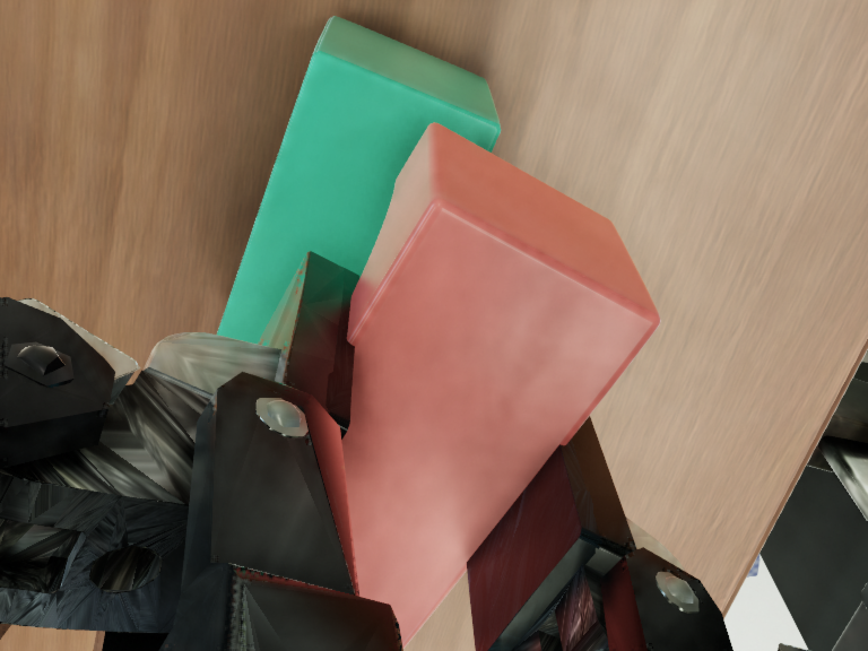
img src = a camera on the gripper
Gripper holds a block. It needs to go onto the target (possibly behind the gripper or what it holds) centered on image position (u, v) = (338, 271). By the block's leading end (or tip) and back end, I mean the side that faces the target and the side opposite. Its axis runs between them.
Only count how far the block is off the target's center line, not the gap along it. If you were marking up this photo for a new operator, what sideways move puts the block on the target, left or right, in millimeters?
Left, 11.9 mm
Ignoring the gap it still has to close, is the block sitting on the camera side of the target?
No
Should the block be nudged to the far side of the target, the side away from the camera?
No
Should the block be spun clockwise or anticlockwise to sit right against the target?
anticlockwise
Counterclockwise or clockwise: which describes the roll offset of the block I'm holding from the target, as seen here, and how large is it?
Clockwise, 8°.
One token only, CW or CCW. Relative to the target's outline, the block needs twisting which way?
CCW
